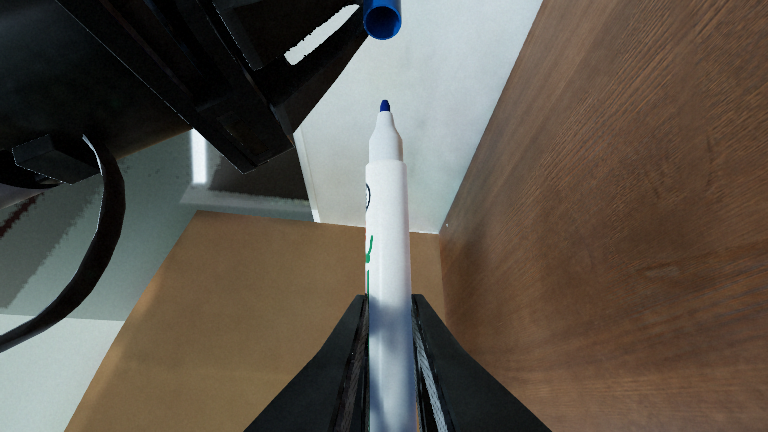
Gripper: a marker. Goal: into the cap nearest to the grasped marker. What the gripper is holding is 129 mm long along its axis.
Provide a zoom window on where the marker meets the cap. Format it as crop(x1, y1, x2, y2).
crop(270, 0, 520, 250)
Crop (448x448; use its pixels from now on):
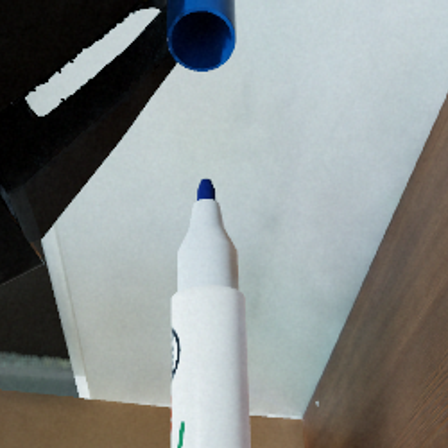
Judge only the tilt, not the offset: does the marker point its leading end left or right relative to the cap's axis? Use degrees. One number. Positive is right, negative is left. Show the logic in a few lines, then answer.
Leading end at [205, 178]
50 mm back along its center line: [210, 404]
If it were straight, that would be at [206, 400]
The difference has a component of 3.8 px right
At about 5.09 px/mm, that's 3.8 / 5.09 = 0.7 mm
Its back end leans asin(0.7 / 50) = 1° that way, so its leading end points left
Final answer: -1
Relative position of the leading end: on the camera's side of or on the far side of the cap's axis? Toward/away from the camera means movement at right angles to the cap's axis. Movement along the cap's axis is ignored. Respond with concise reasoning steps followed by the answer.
Leading end at [205, 178], cap at [201, 41]
Gap along the axis ≈ 30.0 mm
Pushed straight in, it lands at [205, 70]
Its miss has a component of 29.4 px away from the camera
Scale that way ≈ 4.0 px/mm
Offset = 29.4 / 4.0 = 7.4 mm
Final answer: Far side
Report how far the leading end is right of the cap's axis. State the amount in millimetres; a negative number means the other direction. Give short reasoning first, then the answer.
Leading end at [205, 178], cap at [201, 41]
Gap along the axis ≈ 30.0 mm
Pushed straight in, it lands at [205, 70]
Its miss has a component of 4.0 px right
Scale that way ≈ 4.38 px/mm
Offset = 4.0 / 4.38 = 0.9 mm
Final answer: 0.9
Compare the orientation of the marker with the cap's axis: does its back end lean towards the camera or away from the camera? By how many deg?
Away, 6 degrees
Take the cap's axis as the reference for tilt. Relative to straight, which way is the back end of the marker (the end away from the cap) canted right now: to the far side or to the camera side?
Far side
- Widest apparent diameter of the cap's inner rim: 61 px
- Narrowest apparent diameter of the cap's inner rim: 57 px
